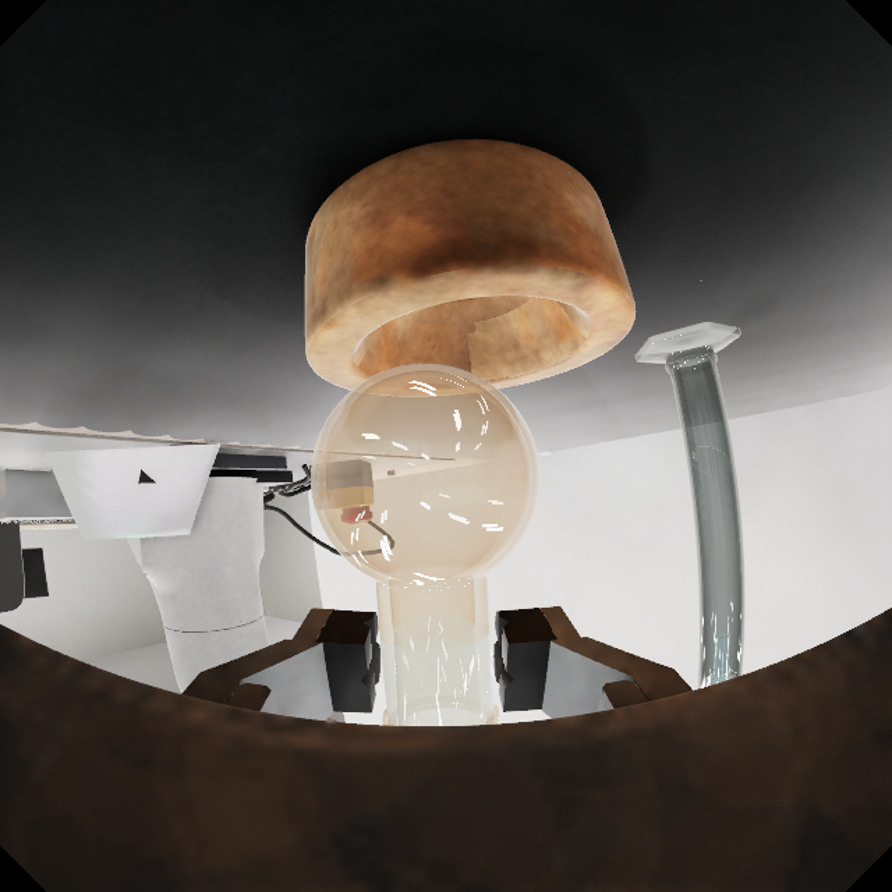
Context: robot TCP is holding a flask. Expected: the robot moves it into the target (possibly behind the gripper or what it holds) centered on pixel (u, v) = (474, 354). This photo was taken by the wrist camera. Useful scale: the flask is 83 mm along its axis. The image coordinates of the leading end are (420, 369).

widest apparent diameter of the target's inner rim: 241 px
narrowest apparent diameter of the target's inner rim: 85 px
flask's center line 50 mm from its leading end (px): (432, 596)
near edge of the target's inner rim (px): (477, 299)
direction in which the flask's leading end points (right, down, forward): [-0.05, -0.99, 0.14]
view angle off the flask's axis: 71.4°
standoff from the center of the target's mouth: 4 mm
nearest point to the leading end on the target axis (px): (476, 368)
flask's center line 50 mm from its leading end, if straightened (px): (447, 594)
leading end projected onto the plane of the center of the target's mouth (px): (418, 354)
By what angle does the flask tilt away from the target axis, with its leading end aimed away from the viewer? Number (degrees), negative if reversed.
0.7
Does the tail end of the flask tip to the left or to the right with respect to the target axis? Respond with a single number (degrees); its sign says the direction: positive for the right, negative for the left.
-3.8
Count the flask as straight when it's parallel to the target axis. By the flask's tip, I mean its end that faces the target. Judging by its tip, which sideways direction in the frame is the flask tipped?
Right
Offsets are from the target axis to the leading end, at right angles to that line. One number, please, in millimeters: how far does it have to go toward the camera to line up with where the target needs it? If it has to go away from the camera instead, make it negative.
-5 mm
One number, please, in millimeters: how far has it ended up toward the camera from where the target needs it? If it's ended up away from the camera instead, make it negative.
+5 mm
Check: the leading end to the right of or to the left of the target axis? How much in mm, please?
left, 13 mm
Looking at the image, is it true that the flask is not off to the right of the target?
Yes
